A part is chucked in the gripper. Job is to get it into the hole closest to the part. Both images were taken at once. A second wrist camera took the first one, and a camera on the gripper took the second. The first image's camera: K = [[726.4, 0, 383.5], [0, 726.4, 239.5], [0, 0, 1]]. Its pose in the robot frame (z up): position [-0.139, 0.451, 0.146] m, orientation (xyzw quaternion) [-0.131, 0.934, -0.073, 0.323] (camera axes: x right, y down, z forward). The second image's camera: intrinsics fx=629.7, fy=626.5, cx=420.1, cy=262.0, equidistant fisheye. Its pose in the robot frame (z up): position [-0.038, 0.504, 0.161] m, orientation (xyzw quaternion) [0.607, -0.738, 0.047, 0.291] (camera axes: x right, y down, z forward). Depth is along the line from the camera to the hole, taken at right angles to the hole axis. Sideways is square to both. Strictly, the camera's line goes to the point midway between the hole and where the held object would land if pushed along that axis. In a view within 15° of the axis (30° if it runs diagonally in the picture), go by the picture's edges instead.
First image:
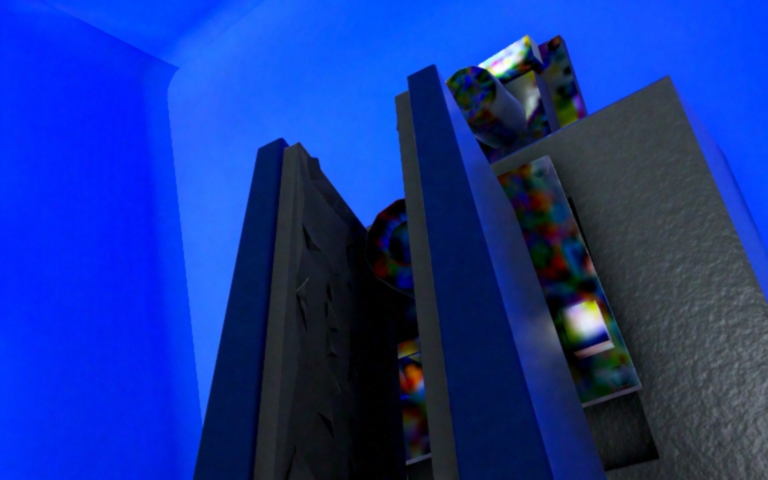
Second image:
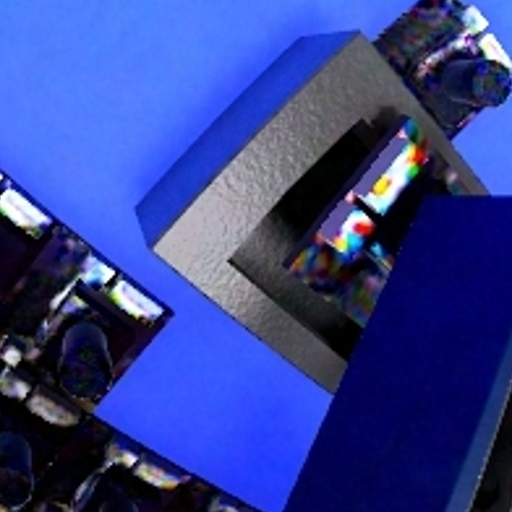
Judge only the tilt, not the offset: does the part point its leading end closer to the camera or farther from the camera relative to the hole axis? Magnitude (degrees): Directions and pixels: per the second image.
12° closer

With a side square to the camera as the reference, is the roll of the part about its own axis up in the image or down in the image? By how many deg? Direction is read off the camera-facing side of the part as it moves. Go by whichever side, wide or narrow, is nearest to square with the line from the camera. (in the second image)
11° up

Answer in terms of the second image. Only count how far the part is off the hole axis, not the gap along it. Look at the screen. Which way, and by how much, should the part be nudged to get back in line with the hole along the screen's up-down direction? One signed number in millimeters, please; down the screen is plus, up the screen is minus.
+6 mm

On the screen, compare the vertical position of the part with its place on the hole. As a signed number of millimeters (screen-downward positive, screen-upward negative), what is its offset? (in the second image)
-6 mm

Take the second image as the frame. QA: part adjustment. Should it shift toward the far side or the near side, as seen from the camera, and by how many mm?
Near side, 4 mm

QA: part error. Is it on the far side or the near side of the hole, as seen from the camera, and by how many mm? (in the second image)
Far side, 4 mm

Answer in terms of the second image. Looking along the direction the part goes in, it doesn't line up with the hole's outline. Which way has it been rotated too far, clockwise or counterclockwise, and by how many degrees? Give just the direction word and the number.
counterclockwise 3

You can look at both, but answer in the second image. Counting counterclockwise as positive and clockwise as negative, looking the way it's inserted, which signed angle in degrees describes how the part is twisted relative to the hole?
3°
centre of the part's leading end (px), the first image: [476, 311]
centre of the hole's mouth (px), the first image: [491, 360]
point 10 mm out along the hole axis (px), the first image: [459, 354]
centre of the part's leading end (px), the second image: [393, 238]
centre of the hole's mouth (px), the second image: [355, 248]
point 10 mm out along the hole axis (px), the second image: [375, 261]
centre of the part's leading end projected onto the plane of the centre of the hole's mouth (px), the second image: [382, 232]
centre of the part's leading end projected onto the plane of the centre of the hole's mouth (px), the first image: [492, 315]

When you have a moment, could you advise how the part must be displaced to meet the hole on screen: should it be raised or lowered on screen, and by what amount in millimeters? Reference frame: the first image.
Lowered, 7 mm

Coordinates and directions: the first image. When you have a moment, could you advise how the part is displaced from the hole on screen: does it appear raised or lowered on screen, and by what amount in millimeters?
Raised, 7 mm

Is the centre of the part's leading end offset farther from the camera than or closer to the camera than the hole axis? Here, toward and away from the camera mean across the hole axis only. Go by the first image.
farther

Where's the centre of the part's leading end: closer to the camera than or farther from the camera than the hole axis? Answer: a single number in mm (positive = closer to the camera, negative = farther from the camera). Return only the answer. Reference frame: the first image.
-1
